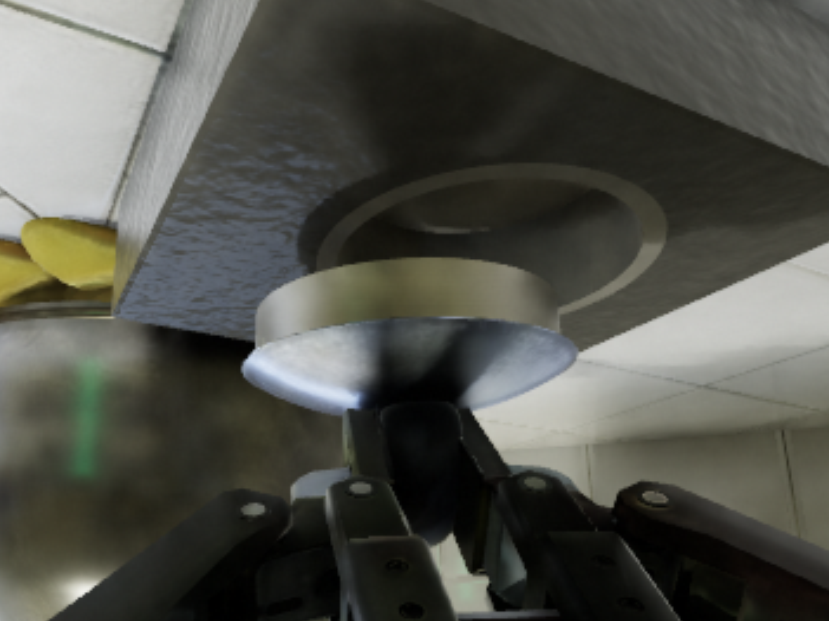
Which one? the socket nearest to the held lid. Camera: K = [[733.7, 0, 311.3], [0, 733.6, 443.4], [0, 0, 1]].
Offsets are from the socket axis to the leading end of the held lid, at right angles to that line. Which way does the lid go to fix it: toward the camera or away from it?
Away from the camera, 18 mm.
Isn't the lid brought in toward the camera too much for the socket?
Yes
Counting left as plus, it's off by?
20 mm
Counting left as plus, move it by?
-20 mm
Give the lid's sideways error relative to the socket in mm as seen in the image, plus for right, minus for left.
-20 mm
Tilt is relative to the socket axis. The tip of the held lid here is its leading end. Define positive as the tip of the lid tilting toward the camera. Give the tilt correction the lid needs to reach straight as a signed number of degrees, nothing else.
-5
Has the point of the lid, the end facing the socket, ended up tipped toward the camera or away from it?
Toward the camera
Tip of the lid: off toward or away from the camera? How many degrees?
Toward, 5°
